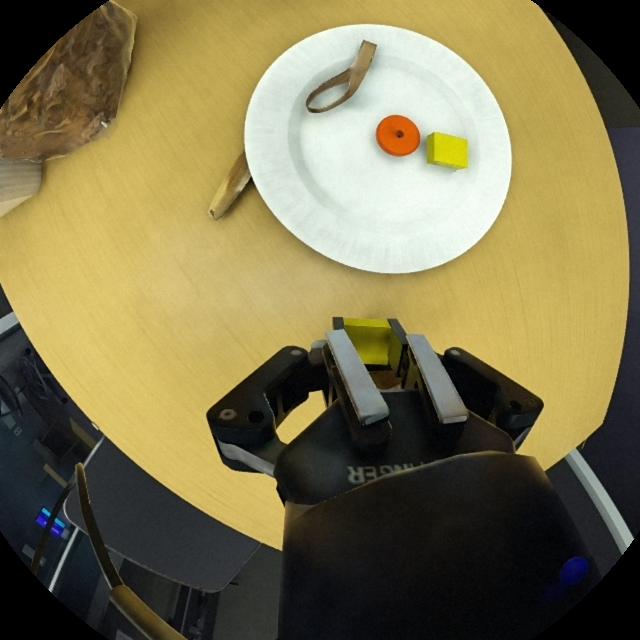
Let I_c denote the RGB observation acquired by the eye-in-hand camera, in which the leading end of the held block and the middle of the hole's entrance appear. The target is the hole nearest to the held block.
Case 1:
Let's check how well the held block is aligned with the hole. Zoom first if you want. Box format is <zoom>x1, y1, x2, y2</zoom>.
<zoom>300, 270, 450, 420</zoom>
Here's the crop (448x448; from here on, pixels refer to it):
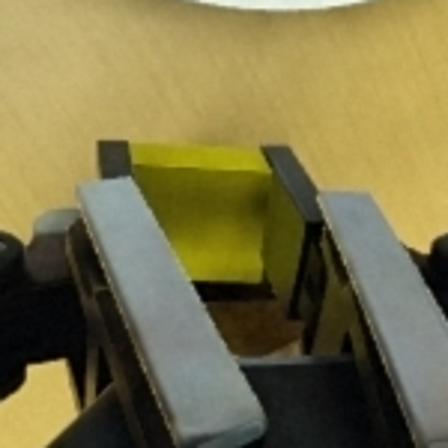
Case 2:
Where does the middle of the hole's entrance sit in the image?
(228, 283)
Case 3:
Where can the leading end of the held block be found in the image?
(188, 266)
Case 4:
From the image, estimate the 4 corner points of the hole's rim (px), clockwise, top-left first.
(151, 267), (291, 265), (306, 298), (158, 302)
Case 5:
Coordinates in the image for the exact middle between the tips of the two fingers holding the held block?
(189, 182)
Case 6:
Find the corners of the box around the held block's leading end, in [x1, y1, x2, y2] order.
[115, 249, 261, 284]
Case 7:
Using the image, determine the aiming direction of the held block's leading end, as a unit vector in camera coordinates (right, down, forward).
[-0.02, 0.92, 0.39]
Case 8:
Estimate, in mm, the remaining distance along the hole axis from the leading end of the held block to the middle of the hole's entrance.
2.4 mm
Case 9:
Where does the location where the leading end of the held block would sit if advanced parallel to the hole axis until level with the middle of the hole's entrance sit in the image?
(187, 275)
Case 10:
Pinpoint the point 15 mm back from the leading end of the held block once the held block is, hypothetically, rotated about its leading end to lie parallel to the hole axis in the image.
(194, 207)
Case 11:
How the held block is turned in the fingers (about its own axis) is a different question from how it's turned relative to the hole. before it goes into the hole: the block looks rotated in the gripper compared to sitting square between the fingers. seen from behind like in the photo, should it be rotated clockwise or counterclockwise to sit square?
counterclockwise
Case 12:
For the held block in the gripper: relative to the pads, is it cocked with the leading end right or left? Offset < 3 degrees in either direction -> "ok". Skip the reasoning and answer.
ok
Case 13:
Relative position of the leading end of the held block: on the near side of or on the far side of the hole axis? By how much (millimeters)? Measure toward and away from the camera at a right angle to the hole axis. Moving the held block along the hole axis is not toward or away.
far side, 1.2 mm
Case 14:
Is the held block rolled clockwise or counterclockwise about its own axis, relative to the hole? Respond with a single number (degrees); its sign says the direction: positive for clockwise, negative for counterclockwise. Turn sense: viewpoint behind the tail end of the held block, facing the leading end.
6
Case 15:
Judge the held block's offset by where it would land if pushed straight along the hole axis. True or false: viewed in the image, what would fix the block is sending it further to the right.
True
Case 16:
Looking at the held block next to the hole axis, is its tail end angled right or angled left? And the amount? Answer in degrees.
0 degrees
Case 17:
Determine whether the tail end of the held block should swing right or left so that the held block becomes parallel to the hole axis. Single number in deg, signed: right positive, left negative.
0
